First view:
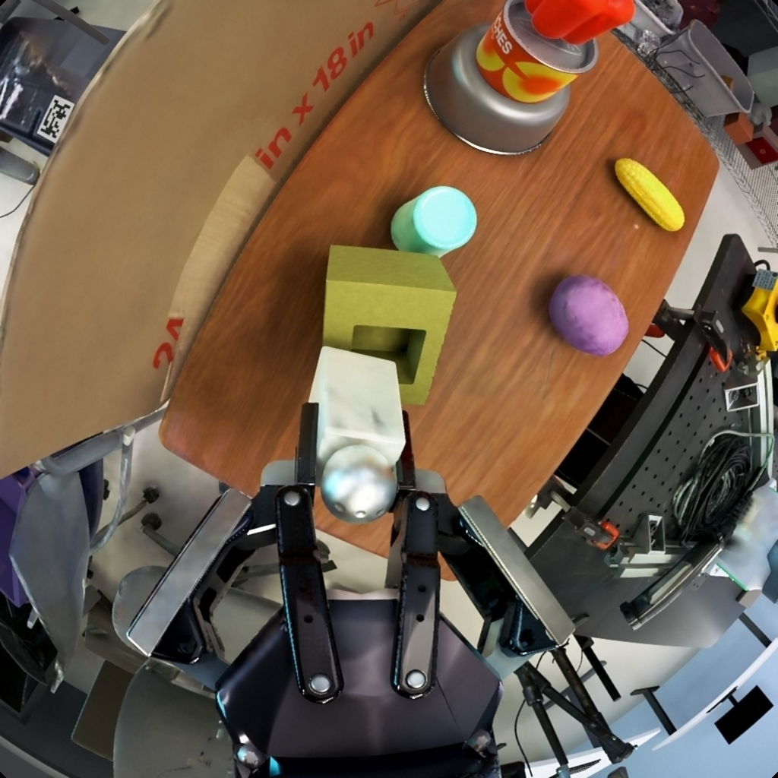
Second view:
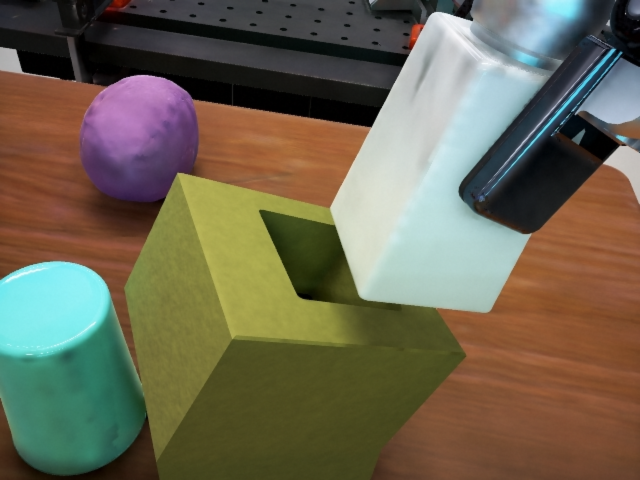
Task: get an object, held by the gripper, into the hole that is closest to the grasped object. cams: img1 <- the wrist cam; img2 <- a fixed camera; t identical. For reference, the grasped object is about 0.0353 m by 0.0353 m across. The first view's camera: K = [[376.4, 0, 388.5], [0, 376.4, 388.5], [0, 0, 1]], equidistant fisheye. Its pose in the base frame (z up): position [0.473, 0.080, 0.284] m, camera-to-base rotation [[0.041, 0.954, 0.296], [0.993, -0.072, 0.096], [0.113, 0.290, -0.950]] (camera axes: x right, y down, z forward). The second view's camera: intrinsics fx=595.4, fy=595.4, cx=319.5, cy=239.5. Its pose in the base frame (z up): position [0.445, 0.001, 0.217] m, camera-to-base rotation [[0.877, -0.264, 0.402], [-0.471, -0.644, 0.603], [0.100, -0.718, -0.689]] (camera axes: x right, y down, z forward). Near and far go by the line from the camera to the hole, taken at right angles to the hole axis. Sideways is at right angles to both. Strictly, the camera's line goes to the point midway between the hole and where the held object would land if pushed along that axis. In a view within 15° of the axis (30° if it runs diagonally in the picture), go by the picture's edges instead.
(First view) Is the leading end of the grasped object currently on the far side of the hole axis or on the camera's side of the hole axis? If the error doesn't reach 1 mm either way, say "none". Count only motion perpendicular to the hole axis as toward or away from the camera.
Far side

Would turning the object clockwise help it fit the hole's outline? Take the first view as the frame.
No.
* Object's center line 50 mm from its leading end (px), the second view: (499, 80)
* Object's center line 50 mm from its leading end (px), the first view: (355, 454)
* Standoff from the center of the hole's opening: 17.8 mm
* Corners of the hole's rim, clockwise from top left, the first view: (353, 324), (427, 330), (413, 384), (347, 381)
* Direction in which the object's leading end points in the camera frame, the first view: [-0.12, -0.52, 0.85]
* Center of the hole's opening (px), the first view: (385, 356)

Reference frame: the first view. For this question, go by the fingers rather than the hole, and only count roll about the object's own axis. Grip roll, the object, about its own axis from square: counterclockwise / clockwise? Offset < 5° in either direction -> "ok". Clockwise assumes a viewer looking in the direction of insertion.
Clockwise
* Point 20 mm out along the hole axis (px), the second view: (366, 205)
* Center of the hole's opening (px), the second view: (330, 259)

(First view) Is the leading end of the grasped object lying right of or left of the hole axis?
Left
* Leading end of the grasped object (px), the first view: (350, 385)

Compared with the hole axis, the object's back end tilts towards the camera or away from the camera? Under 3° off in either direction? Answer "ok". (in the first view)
Towards

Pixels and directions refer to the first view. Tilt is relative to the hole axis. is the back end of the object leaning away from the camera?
no
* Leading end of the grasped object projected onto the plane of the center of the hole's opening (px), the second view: (369, 307)
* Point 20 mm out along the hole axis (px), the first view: (389, 382)

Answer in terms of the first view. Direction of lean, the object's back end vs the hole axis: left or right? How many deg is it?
Right, 2°

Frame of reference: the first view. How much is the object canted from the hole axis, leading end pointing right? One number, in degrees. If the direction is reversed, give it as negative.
-2
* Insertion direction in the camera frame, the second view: [-0.48, 0.74, 0.47]
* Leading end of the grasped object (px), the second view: (405, 259)
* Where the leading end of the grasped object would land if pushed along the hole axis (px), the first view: (349, 362)
